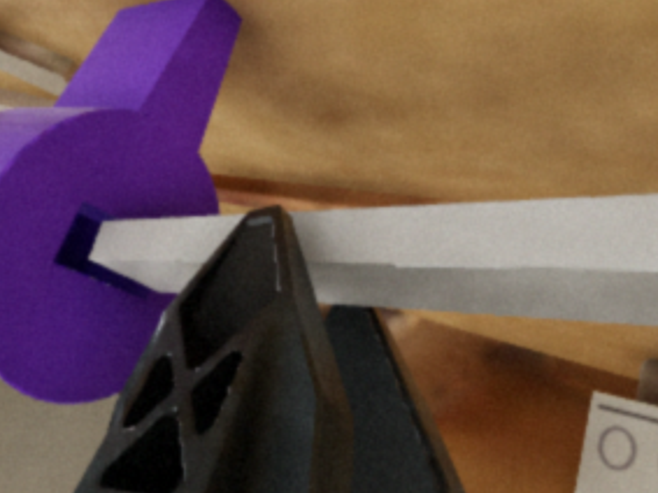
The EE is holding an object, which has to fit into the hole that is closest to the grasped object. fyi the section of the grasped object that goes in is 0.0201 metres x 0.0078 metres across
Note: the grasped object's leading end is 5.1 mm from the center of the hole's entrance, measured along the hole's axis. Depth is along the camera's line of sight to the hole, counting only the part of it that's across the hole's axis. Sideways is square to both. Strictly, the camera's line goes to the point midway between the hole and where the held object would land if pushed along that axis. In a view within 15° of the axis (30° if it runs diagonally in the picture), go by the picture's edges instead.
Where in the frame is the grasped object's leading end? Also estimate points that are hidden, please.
[131, 257]
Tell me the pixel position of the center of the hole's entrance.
[116, 253]
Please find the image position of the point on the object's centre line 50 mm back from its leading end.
[345, 262]
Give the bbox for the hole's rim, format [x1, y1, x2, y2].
[52, 200, 170, 300]
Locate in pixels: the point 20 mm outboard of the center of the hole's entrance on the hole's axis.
[175, 273]
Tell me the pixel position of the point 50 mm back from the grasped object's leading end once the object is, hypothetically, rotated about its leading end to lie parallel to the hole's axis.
[330, 326]
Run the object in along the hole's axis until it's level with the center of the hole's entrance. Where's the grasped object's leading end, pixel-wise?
[117, 253]
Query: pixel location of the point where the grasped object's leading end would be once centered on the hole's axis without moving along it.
[130, 257]
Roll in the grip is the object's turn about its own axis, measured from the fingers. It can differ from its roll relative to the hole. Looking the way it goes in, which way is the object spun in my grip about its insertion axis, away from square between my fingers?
Counterclockwise
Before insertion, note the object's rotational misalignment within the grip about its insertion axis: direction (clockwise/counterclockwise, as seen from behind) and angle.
Counterclockwise, 7°
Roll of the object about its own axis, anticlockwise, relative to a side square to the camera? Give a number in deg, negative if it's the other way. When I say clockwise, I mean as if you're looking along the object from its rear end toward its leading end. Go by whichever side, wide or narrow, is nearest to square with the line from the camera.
-19
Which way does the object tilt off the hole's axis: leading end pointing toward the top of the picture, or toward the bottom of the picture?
down
